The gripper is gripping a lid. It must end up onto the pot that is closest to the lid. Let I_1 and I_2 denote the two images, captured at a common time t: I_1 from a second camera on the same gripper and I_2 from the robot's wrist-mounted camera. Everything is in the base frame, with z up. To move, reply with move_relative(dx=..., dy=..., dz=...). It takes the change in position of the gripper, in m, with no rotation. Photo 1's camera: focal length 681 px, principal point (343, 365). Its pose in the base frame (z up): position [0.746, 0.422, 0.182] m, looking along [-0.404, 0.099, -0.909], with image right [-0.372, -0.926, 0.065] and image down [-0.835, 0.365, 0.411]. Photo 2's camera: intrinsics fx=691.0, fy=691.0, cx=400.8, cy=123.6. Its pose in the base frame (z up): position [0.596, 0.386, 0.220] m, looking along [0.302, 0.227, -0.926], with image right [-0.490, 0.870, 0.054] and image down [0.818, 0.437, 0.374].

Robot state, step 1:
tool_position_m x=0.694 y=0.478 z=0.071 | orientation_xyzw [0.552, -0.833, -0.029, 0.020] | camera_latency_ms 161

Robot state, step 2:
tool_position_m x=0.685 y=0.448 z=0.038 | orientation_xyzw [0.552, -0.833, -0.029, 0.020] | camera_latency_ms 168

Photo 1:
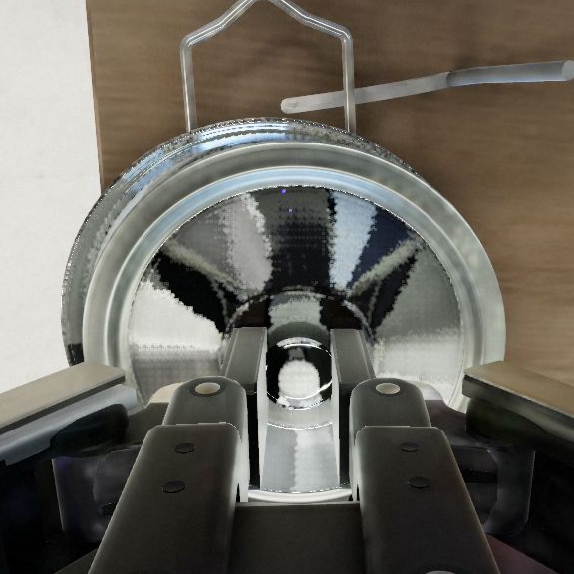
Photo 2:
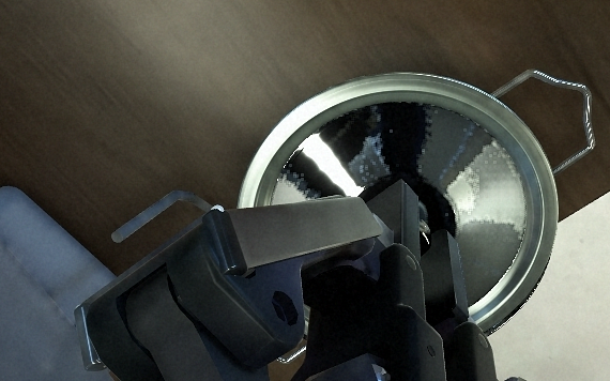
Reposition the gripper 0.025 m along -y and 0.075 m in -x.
move_relative(dx=-0.075, dy=-0.025, dz=0.000)

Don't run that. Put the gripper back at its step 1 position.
move_relative(dx=0.009, dy=0.030, dz=0.033)

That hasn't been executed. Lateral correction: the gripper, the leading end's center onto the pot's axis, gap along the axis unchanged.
move_relative(dx=0.005, dy=0.003, dz=0.000)
